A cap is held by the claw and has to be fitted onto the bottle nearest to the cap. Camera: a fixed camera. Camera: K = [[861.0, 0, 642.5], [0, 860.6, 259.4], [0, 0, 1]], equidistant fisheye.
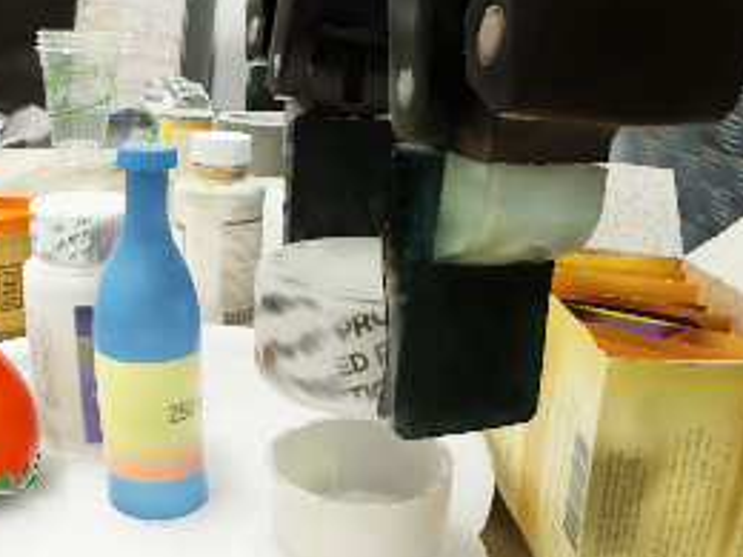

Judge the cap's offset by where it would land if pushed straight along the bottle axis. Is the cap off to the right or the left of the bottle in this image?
The right
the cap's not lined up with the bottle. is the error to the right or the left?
to the right
